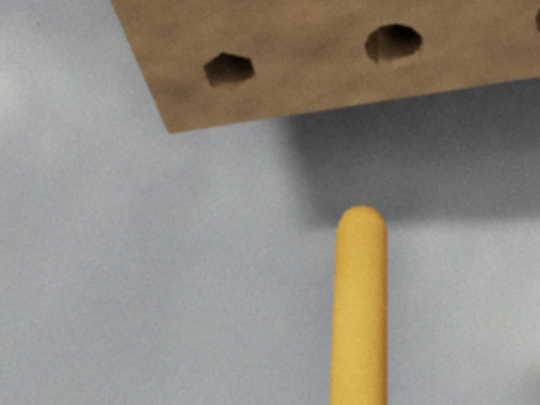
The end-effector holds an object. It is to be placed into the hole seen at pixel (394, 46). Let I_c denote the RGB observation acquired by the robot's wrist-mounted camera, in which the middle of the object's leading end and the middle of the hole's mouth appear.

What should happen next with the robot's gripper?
Shift the object 4 mm right and 9 mm closer to the camera. Then slide it straight in.
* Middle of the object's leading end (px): (362, 219)
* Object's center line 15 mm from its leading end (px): (360, 312)
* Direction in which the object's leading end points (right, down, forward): [0.03, -0.77, 0.64]
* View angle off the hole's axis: 42 degrees
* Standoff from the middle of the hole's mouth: 23 mm
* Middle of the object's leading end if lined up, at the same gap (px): (396, 172)
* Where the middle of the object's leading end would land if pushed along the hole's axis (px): (362, 93)
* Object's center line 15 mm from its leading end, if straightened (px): (361, 310)
